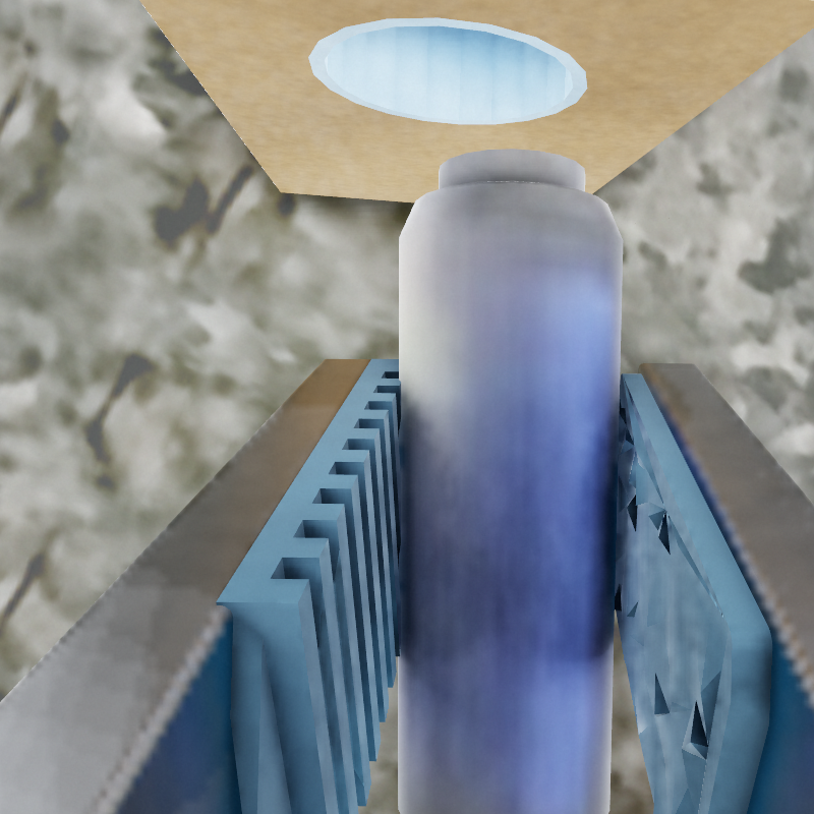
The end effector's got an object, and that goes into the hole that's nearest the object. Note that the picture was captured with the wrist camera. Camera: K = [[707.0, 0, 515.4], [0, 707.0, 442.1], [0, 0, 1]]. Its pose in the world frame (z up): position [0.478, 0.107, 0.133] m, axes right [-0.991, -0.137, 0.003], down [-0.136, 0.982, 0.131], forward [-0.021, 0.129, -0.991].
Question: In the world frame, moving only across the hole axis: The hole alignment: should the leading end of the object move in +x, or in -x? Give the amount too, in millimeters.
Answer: +x, 6 mm
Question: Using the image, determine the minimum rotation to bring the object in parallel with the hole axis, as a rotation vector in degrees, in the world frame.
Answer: [-4, 0, -2]
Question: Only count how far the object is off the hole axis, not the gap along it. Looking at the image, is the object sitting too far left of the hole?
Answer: No
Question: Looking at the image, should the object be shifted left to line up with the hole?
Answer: Yes
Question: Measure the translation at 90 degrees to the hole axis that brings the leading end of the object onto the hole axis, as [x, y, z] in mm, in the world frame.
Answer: [6.0, 0.6, 0.3]
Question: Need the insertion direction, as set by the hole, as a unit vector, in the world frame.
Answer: [0.09, -1.00, 0.00]
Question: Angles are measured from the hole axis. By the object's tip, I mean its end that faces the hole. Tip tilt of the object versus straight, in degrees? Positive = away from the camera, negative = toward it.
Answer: +4°
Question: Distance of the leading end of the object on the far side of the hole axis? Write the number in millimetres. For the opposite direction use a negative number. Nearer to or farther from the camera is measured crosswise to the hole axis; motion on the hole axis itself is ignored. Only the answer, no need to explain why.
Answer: 0
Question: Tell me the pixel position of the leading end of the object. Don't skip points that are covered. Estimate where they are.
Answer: (512, 174)
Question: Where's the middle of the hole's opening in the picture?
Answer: (450, 81)
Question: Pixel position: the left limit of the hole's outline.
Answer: (326, 73)
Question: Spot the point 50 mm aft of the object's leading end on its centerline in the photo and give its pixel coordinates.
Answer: (505, 684)
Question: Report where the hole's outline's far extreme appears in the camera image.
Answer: (454, 120)
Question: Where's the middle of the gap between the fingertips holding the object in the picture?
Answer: (508, 468)
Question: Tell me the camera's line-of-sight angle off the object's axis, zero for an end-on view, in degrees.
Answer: 73°
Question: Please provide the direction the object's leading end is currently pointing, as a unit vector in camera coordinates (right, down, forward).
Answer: [0.01, -1.00, -0.07]
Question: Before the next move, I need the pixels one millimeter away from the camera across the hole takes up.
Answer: 4.0
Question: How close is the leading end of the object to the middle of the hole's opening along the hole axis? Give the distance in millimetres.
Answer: 8 mm
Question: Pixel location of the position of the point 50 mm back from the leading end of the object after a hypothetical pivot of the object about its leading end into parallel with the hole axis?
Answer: (491, 671)
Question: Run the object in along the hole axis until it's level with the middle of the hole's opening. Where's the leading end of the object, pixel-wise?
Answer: (515, 85)
